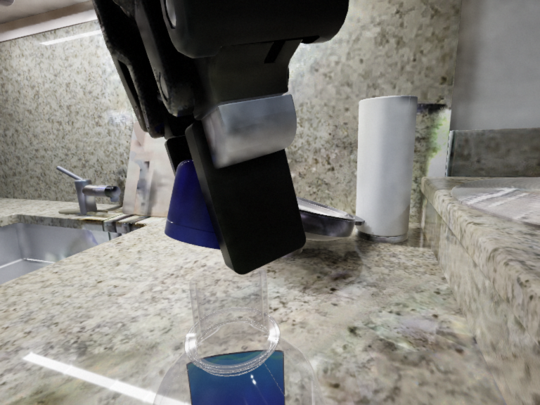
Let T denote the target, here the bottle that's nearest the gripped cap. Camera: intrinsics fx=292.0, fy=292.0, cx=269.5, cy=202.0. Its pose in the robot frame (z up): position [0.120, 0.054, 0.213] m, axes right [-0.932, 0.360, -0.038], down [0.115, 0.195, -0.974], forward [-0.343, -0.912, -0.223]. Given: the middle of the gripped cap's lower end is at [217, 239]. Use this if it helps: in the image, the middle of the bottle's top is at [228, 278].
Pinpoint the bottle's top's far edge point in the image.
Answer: [227, 262]
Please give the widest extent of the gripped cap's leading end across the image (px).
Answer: 105
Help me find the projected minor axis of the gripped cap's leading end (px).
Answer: 17
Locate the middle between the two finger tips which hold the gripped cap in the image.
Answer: [242, 244]
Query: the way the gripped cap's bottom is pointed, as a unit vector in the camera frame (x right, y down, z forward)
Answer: [-0.18, 0.98, 0.00]
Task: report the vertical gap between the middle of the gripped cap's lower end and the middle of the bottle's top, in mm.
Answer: 14.7
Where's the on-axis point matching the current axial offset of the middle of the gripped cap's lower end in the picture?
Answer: [225, 236]
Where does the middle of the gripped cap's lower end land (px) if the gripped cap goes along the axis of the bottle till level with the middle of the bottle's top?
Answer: [221, 283]
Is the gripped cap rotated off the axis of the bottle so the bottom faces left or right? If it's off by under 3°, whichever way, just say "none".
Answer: Left
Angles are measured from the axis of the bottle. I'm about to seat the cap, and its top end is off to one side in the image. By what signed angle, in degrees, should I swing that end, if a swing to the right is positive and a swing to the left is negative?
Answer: -15°
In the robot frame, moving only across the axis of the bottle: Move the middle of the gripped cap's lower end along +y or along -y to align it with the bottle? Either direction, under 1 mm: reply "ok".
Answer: -y
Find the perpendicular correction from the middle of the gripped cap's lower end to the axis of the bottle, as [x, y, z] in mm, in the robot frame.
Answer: [-3.0, -2.4, 0.0]
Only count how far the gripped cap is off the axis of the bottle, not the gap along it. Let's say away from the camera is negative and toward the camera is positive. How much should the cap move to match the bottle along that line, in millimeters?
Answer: -2.9 mm
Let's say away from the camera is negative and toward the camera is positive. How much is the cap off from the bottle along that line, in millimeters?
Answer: +2.9 mm
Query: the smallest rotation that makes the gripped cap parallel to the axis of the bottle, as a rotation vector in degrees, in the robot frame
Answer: [-7, 16, 0]
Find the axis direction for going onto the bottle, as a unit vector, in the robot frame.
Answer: [0.00, 0.00, -1.00]
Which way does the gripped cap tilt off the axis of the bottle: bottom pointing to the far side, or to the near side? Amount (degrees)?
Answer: 10° to the near side
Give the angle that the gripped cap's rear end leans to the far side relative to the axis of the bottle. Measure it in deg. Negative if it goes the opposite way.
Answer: 10
